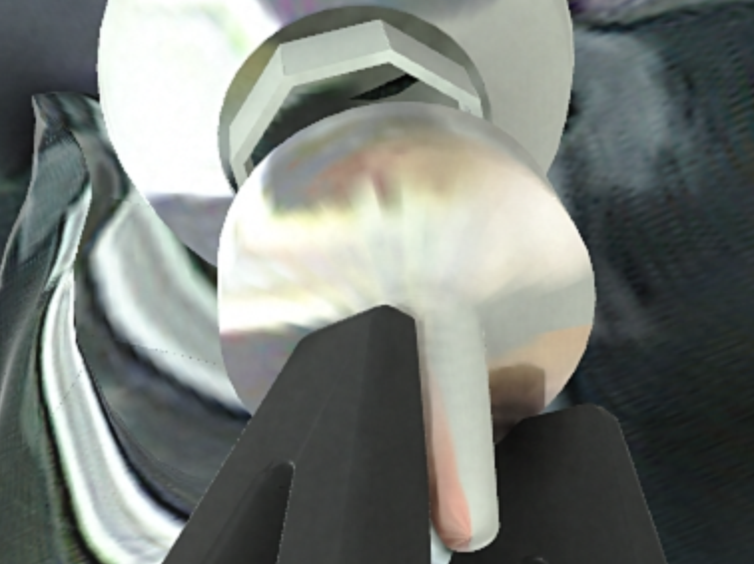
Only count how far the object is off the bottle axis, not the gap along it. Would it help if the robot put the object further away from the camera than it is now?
No
